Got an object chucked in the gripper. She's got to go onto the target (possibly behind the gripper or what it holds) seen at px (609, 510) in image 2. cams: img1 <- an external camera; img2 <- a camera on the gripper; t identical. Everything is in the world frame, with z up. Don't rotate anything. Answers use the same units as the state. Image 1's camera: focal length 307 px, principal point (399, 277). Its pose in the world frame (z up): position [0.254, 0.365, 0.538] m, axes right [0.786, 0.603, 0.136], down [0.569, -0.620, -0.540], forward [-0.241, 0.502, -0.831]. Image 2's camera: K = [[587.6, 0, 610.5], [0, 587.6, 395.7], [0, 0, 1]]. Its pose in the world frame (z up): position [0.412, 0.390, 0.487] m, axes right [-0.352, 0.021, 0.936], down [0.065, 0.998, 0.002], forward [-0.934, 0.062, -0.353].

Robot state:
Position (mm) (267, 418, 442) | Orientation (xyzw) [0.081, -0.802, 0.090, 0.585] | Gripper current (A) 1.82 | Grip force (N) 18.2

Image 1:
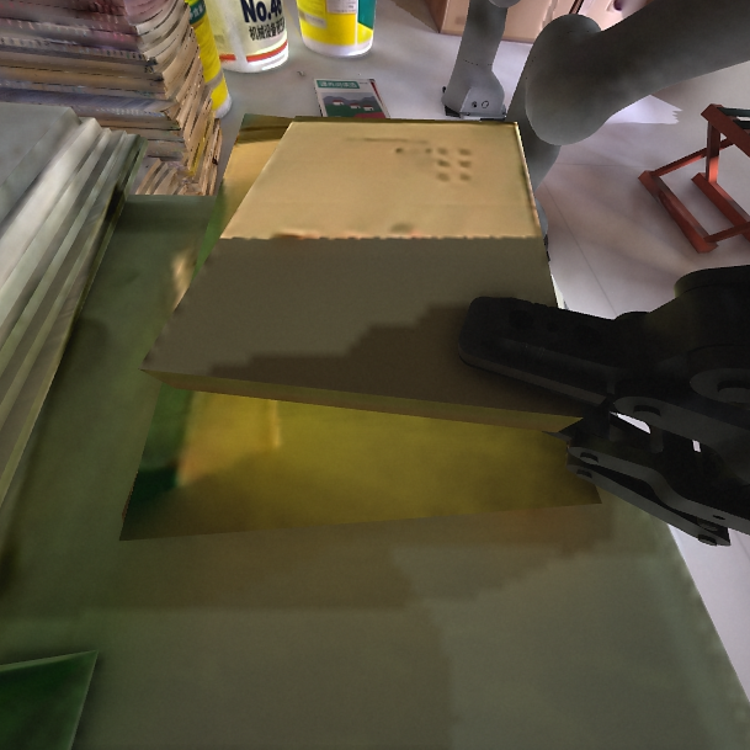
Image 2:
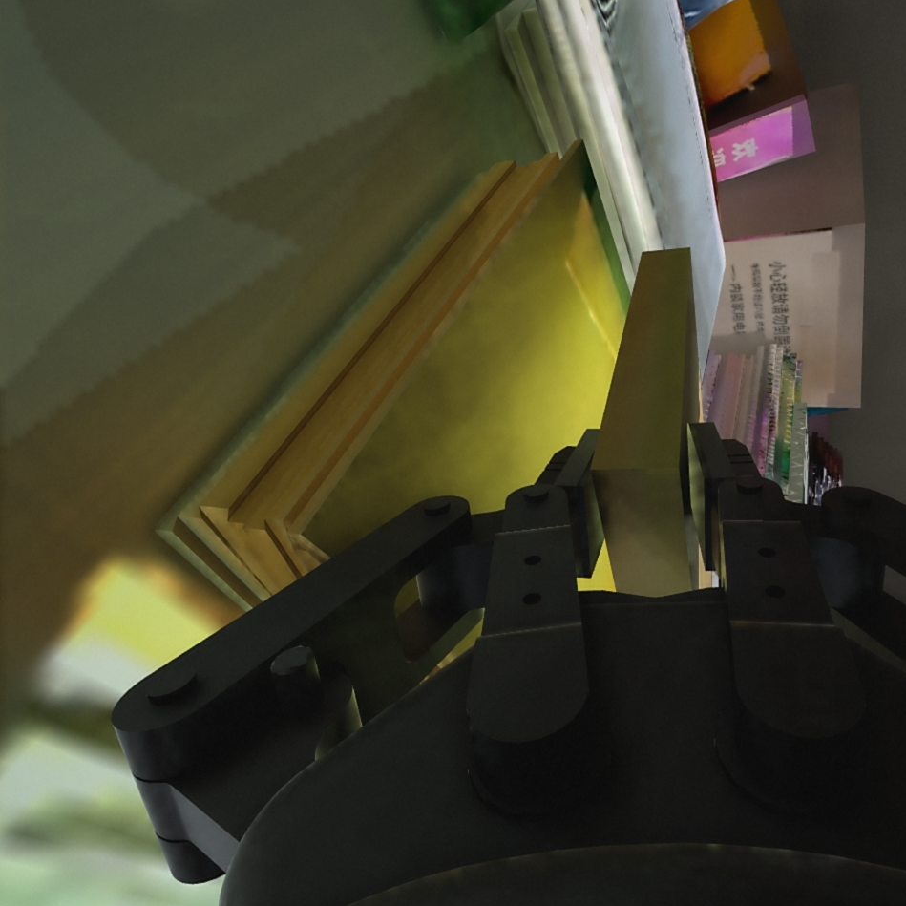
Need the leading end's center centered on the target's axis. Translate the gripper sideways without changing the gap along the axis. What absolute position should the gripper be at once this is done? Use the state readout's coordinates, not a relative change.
(256, 420, 442)
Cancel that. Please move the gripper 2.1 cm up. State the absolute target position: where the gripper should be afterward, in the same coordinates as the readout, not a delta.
(267, 418, 463)
